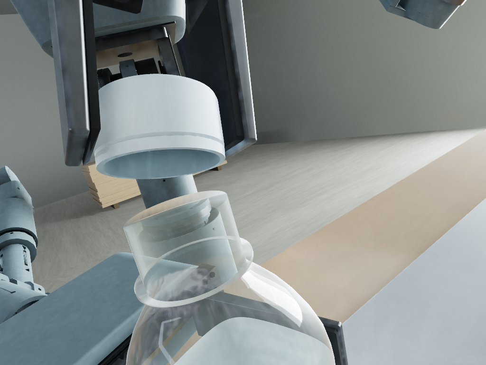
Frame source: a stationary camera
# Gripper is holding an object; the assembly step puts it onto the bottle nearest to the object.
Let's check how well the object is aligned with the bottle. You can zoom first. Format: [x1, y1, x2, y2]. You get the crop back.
[40, 40, 270, 270]
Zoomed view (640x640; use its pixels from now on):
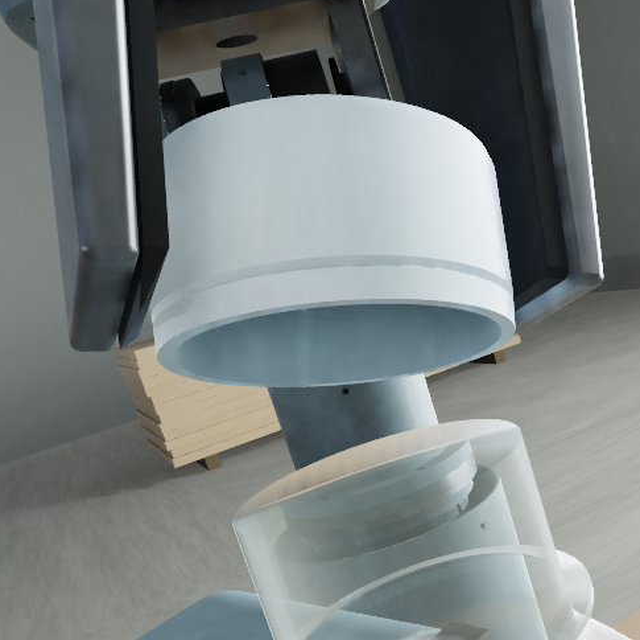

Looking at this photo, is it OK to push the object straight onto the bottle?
Not yet. Swing the object's tail end 11.6° to the left and 20.0° nearer to the camera, pivoting on its leading end. Then push it straight on.
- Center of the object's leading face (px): (345, 350)
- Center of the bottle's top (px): (380, 470)
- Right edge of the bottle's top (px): (518, 425)
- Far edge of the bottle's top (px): (371, 440)
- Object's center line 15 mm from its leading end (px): (332, 219)
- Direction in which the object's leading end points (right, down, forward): [0.14, 0.98, -0.16]
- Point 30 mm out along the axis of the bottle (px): (295, 206)
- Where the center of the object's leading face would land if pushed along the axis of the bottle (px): (384, 469)
